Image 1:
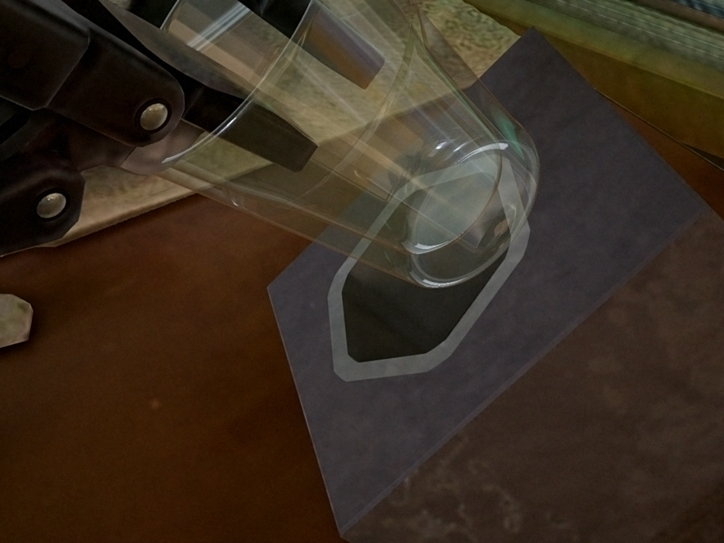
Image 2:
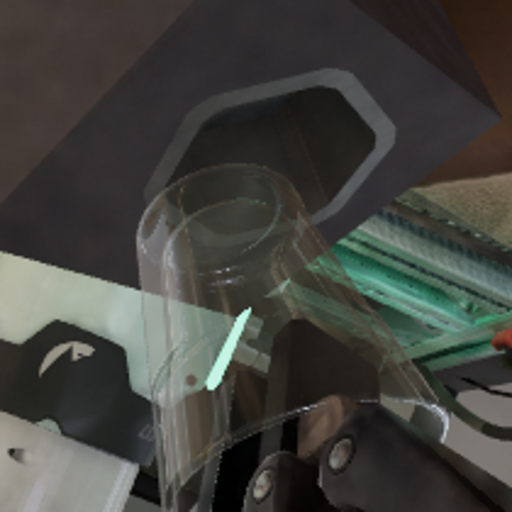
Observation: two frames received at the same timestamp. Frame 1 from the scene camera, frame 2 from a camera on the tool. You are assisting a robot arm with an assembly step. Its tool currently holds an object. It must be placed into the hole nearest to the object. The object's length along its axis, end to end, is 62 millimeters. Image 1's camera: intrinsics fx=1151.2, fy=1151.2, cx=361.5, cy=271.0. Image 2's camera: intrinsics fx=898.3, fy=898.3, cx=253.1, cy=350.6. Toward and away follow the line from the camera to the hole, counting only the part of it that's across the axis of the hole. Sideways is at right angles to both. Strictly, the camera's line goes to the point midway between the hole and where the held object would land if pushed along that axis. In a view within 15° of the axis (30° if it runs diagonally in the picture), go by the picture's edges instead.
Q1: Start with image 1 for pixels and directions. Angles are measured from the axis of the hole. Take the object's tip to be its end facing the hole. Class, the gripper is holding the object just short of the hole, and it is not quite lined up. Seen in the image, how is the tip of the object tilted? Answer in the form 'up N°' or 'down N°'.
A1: up 4°

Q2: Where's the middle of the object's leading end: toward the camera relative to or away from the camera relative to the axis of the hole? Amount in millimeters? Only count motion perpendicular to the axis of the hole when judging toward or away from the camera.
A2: Toward, 5.9 mm
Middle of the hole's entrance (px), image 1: (420,266)
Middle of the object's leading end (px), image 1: (470,209)
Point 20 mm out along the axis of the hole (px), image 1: (352,211)
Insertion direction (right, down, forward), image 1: [0.68, 0.52, 0.52]
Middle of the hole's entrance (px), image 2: (271,167)
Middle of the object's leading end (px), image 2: (216,220)
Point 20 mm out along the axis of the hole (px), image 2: (300,244)
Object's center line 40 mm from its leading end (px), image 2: (272,374)
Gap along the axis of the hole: 3.5 mm
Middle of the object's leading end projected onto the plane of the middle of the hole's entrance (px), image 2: (212,207)
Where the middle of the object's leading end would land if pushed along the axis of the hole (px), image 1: (482,219)

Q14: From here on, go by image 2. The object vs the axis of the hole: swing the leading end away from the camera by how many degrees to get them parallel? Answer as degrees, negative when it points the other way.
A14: -4

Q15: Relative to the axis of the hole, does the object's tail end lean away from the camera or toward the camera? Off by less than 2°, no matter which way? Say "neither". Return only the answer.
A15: Toward
